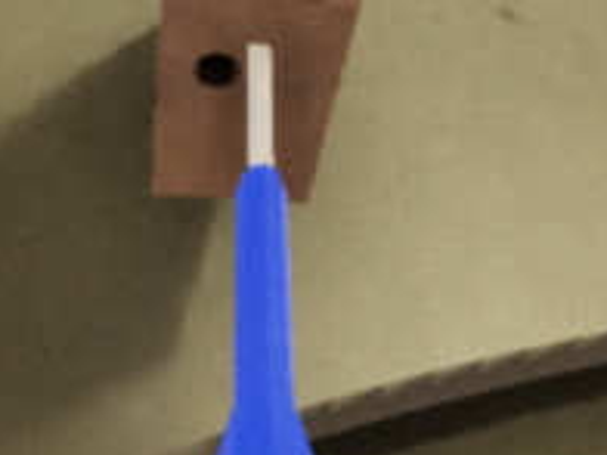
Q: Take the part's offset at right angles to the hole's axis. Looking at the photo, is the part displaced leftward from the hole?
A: No
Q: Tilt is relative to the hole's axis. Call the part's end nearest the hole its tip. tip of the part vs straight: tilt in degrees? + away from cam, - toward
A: -6°
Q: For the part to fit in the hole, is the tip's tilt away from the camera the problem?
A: No
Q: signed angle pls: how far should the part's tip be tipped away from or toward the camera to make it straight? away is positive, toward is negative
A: +6°
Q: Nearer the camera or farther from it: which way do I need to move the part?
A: Farther from it.
